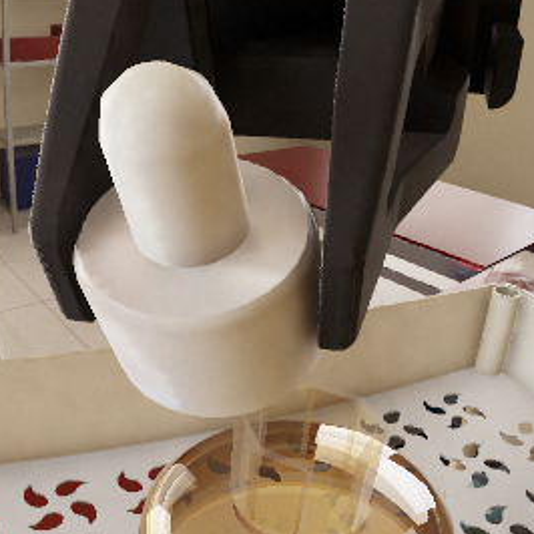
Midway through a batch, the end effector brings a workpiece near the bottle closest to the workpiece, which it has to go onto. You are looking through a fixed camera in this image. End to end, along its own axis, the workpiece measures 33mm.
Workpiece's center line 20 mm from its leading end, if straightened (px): (225, 152)

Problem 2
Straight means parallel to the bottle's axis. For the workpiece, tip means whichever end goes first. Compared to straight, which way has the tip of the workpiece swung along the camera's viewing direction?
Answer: Away from the camera

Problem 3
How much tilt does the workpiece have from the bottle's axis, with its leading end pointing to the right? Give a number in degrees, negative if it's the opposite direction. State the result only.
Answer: 4

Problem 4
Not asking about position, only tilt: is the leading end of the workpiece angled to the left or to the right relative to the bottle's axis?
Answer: Right
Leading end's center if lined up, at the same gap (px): (323, 319)

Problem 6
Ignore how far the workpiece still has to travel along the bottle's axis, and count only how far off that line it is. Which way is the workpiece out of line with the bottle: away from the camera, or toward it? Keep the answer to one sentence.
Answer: It is out of line toward the camera.

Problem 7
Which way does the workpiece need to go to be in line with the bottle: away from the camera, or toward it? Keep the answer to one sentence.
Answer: It needs to go away from the camera.
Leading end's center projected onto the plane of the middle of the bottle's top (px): (215, 429)
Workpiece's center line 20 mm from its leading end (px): (200, 190)
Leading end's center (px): (219, 324)
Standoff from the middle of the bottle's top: 15.3 mm
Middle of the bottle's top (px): (310, 422)
